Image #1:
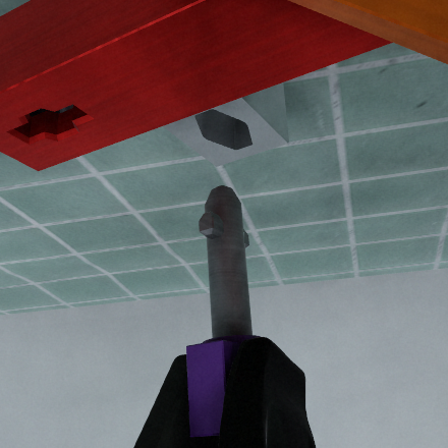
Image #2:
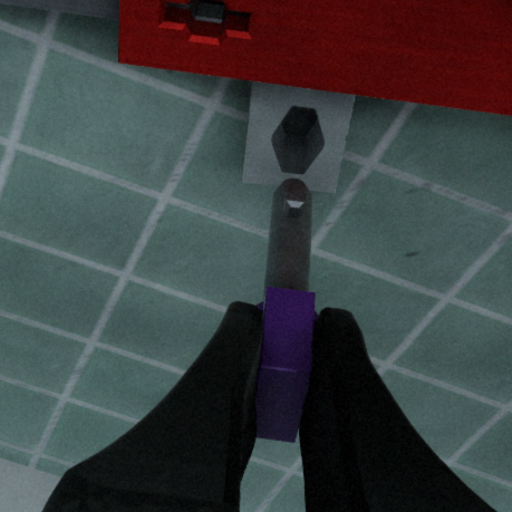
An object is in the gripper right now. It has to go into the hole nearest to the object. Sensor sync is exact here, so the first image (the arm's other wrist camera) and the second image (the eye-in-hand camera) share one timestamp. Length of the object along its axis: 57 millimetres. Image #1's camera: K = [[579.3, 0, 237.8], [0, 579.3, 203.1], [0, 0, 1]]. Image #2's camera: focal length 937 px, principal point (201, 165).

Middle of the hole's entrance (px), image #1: (224, 130)
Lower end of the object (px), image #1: (221, 186)
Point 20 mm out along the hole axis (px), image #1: (228, 200)
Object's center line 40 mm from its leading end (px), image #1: (233, 352)
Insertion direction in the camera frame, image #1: [-0.05, -0.90, 0.42]
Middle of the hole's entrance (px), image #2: (297, 141)
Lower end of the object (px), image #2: (293, 182)
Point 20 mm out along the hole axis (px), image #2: (294, 198)
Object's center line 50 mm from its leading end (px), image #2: (280, 375)
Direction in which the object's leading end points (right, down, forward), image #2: [0.12, -0.70, 0.71]
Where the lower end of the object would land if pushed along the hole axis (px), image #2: (296, 134)
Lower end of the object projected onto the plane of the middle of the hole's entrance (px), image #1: (219, 127)
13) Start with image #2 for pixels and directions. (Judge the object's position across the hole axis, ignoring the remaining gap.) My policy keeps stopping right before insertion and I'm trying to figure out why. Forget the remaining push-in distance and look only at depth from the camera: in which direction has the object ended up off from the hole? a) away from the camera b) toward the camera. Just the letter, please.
b
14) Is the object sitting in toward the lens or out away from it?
in
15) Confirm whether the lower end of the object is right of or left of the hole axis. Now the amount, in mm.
Left, 0.3 mm
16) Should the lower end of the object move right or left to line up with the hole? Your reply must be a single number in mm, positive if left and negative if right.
-0.3
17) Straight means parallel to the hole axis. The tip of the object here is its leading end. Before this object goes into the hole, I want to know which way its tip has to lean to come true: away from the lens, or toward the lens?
Away from the lens
